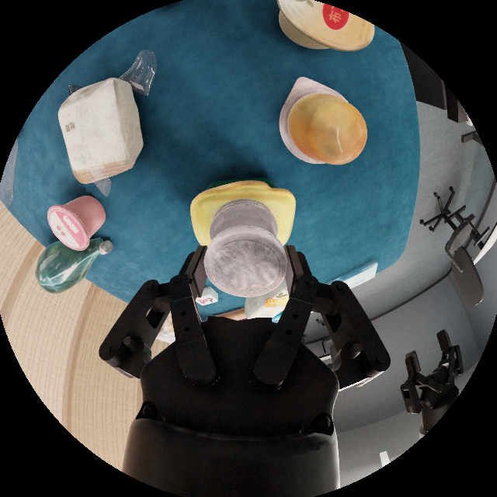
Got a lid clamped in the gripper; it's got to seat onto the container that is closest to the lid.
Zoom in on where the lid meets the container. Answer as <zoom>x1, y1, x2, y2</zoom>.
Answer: <zoom>180, 180, 310, 310</zoom>
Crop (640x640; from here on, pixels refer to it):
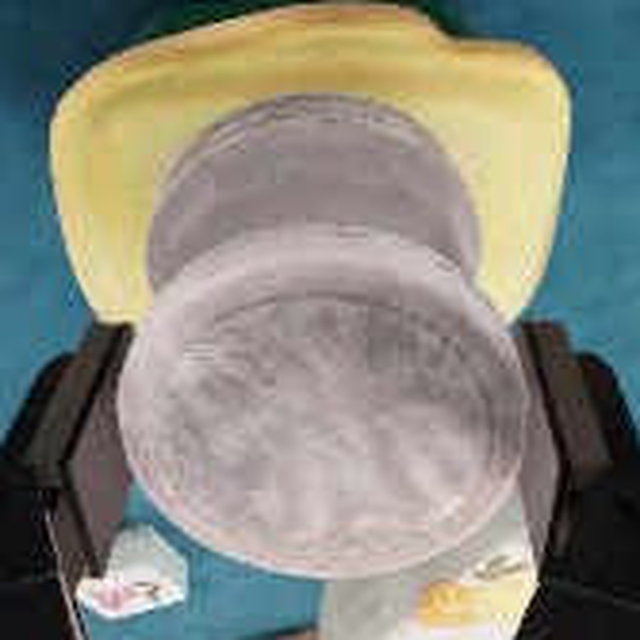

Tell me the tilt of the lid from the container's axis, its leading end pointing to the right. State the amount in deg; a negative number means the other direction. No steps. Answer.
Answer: 5

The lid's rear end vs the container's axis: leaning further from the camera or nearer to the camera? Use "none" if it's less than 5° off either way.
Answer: Nearer

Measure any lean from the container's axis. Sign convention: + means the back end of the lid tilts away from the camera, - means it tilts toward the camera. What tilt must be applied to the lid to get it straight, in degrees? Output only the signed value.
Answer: +14

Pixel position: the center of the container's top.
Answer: (318, 297)

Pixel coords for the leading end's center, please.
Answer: (324, 402)

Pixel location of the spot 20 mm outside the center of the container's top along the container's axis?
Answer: (326, 384)

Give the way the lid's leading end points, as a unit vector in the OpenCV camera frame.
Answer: [0.03, -0.54, 0.84]

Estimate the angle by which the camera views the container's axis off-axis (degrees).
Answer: 44°

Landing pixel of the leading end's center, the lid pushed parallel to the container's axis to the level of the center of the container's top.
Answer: (315, 294)

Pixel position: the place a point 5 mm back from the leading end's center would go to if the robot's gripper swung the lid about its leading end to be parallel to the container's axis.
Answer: (326, 428)

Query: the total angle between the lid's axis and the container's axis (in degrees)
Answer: 15°
